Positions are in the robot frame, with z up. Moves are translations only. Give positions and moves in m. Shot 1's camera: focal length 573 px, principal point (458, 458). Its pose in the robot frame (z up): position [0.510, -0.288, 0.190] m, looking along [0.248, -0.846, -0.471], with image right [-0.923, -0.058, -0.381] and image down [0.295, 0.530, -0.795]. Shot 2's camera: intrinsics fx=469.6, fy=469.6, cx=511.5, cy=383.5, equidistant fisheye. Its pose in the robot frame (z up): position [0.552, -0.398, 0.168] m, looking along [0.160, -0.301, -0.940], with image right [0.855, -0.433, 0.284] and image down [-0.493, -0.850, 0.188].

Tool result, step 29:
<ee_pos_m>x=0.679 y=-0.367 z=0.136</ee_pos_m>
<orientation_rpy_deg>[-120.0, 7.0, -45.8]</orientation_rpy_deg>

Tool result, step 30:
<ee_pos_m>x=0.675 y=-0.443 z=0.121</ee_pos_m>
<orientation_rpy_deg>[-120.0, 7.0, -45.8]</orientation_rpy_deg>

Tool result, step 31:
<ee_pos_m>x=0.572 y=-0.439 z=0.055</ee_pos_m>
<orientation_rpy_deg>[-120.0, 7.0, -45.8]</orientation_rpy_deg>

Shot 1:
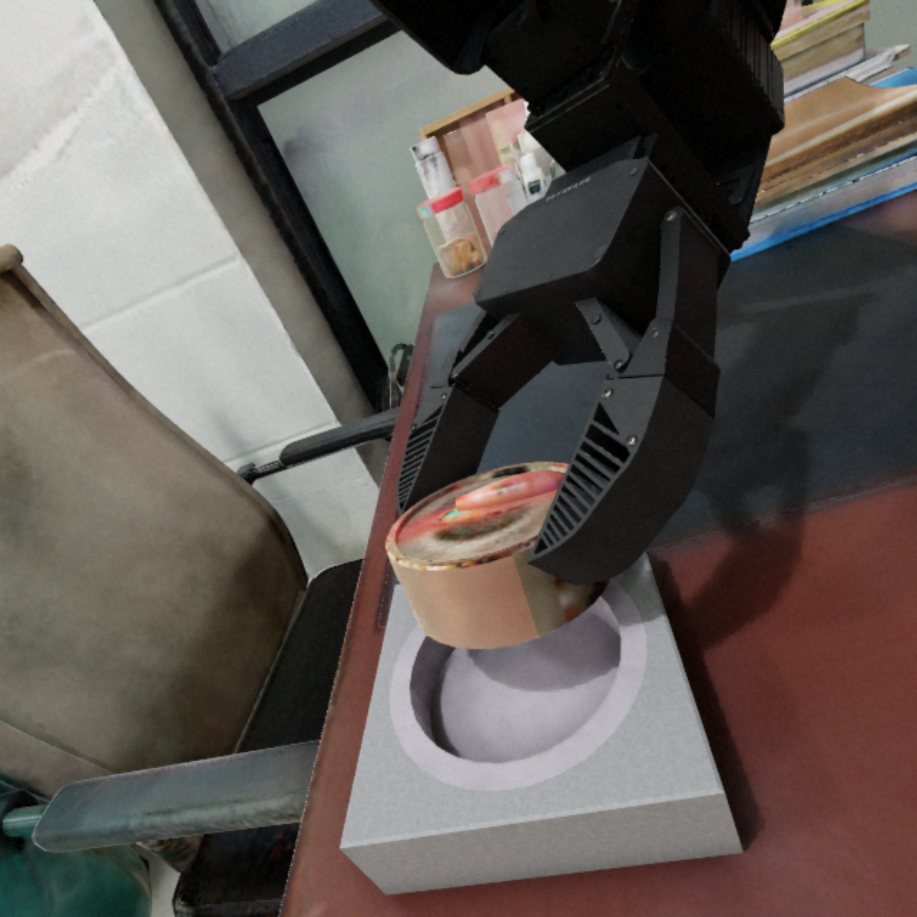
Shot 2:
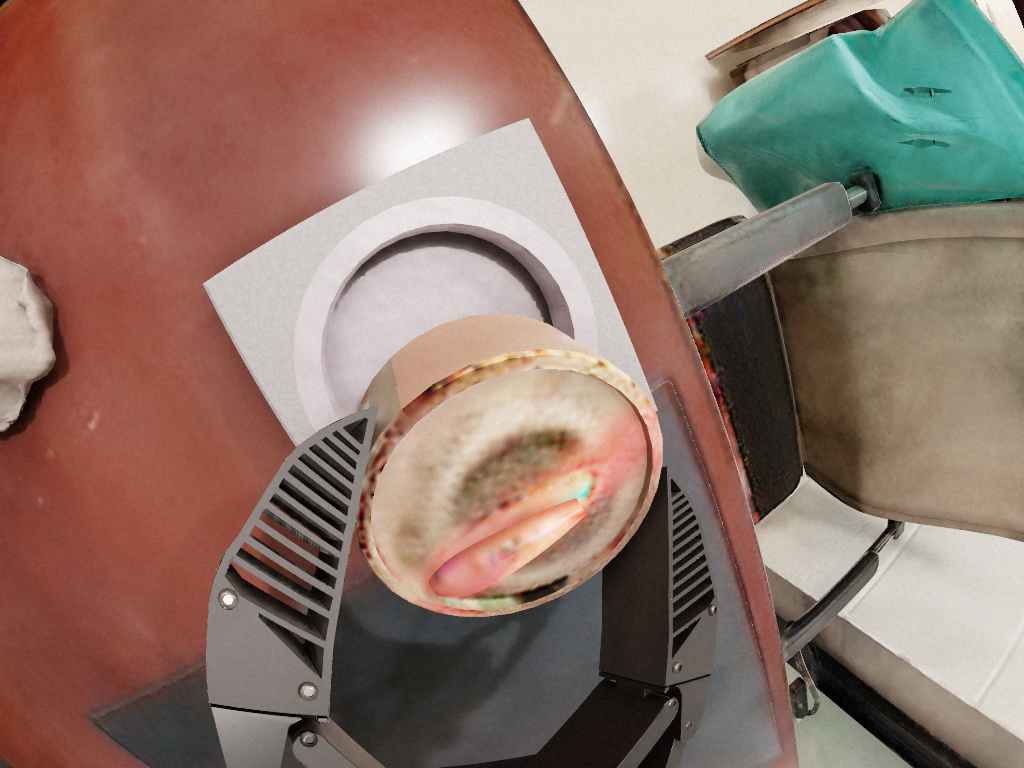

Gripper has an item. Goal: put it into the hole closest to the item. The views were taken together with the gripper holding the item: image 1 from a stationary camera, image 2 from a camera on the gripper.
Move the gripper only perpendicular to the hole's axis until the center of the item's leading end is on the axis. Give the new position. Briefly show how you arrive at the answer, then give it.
Now at x=0.572 y=-0.439 z=0.055
Move by x=0.005 y=0.025 z=0.000
x: 0.572 + 0.005 = 0.577
y: -0.439 + 0.025 = -0.414
z: 0.055 + 0.000 = 0.055
Answer: x=0.577 y=-0.414 z=0.055
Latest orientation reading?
[-120.0, 7.0, -45.8]
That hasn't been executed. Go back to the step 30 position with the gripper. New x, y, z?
x=0.675 y=-0.443 z=0.121
